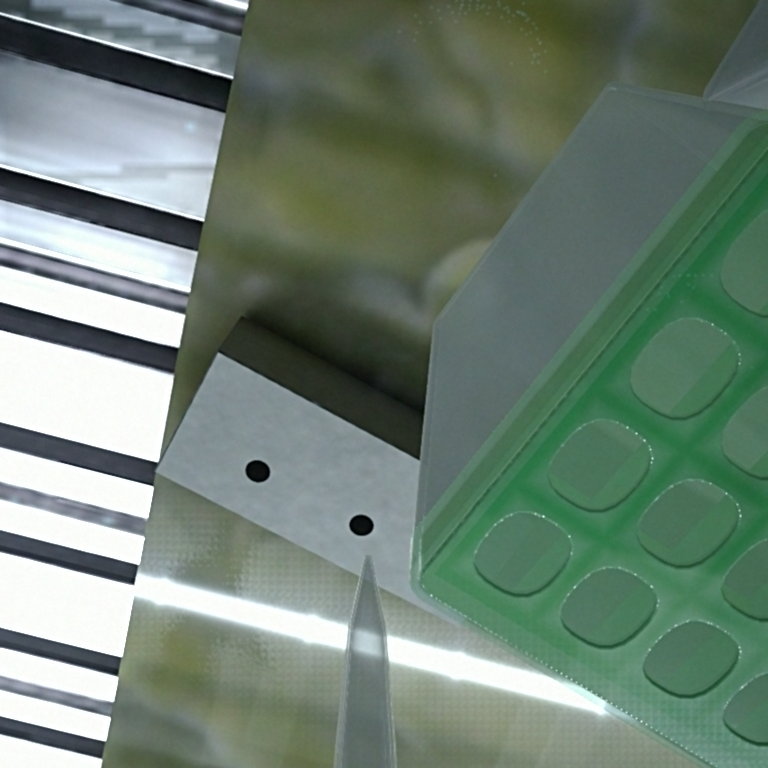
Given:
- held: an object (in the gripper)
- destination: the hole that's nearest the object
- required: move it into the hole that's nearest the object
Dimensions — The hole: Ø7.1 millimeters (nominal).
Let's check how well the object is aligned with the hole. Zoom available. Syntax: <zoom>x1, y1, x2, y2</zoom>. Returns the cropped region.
<zoom>260, 440, 450, 630</zoom>
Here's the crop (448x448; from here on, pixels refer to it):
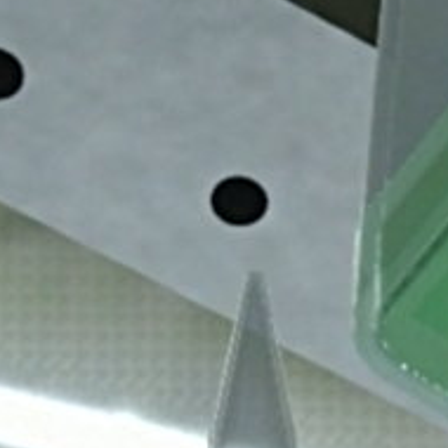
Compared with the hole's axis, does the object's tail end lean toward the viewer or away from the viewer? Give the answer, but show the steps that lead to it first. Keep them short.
If it were straight, the object would be seen about 33° from end-on
It's seen about 25° from end-on
Its tail end leans 33 - 25 = 8° toward the viewer, so its leading end points away from the viewer
Answer: toward
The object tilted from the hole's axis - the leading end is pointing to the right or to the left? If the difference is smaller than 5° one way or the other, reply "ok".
ok
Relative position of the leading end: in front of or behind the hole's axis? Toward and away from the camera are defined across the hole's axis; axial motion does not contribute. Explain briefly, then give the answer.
Leading end at (254, 279), hole at (239, 201)
Gap along the axis ≈ 25.9 mm
Pushed straight in, it lands at (271, 158)
Its miss has a component of 47.3 px toward the viewer
Scale that way ≈ 7.27 px/mm
Offset = 47.3 / 7.27 = 6.5 mm
Answer: in front
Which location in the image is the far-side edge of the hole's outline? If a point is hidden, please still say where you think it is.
(235, 226)
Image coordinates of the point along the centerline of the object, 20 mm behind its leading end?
(253, 365)
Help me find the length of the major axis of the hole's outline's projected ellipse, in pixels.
60
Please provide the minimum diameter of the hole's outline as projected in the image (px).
51
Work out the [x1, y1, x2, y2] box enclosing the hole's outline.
[209, 175, 268, 227]
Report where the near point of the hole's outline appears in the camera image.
(242, 175)
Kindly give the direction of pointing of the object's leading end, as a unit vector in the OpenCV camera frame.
[-0.01, -0.24, 0.97]
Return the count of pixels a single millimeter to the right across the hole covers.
8.3
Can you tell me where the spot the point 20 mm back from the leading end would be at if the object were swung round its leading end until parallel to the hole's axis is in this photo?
(239, 391)
